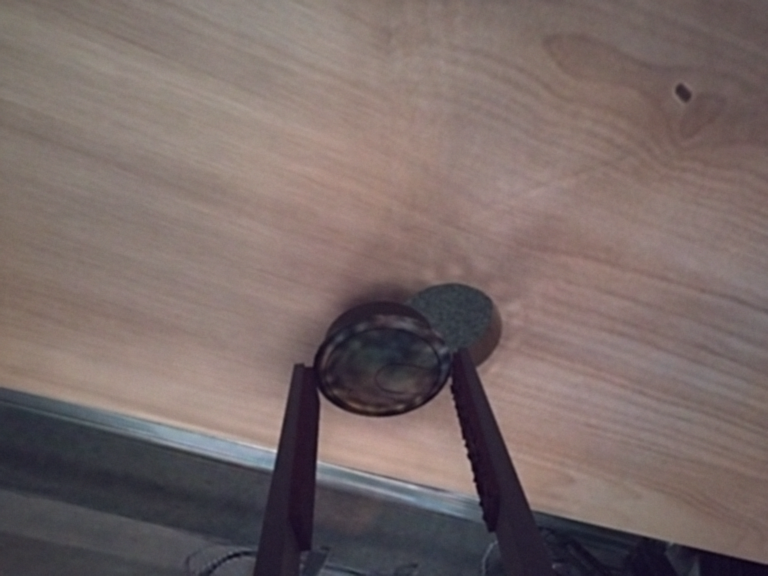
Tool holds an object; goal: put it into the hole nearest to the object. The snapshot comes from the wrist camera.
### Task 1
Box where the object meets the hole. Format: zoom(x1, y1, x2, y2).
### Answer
zoom(230, 110, 670, 550)
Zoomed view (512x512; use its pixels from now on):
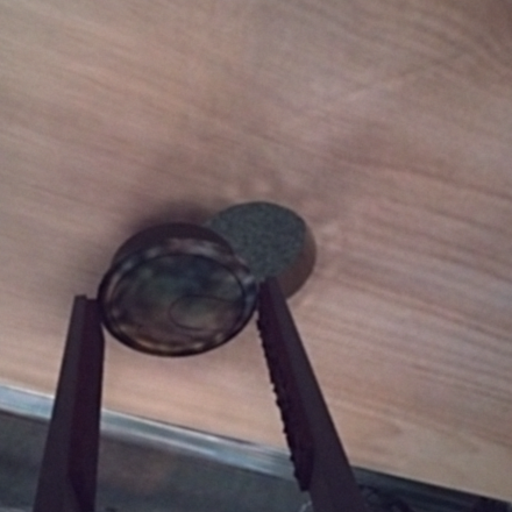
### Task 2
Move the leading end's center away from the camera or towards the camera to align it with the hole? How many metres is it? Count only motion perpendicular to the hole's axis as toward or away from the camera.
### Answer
0.0059 m away
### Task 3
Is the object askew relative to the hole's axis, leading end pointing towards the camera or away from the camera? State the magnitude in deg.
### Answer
6.5 deg towards
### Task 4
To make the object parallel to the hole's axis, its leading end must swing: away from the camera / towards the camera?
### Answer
away
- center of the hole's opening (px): (251, 260)
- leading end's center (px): (174, 274)
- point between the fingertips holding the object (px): (178, 312)
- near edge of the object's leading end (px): (162, 223)
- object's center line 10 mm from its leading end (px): (176, 296)
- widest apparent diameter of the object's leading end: 130 px
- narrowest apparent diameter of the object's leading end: 98 px
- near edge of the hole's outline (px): (244, 203)
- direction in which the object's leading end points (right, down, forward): [-0.06, -0.56, 0.82]
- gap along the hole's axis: 0.0094 m
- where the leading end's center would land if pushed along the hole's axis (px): (173, 258)
